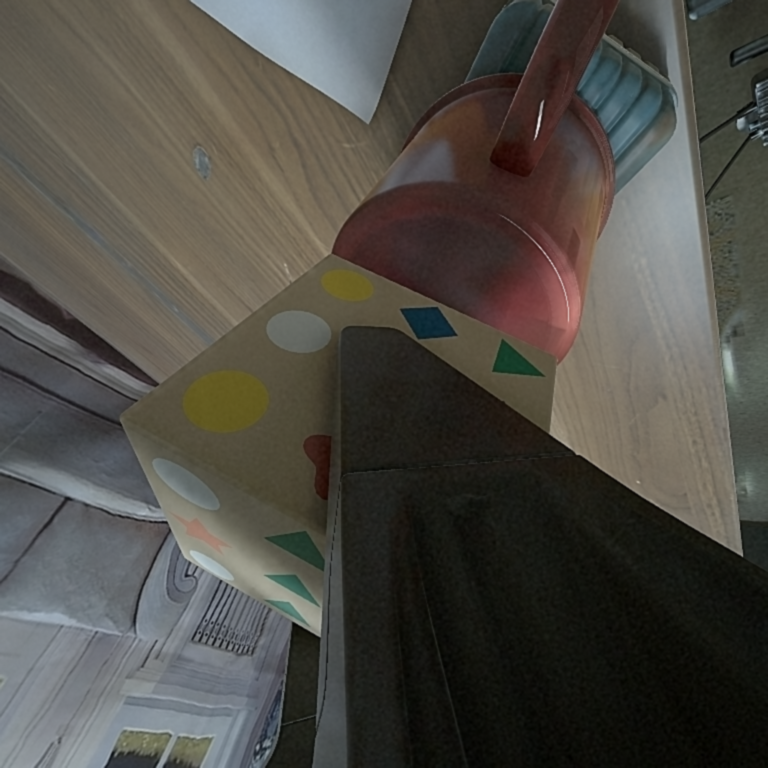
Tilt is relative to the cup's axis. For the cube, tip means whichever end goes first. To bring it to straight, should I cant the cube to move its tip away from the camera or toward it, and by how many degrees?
Tip toward the camera, 10°
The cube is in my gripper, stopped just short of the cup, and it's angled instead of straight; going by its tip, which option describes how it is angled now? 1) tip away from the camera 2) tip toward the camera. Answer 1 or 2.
1
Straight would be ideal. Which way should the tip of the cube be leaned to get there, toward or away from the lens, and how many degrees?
Toward the lens, 10°
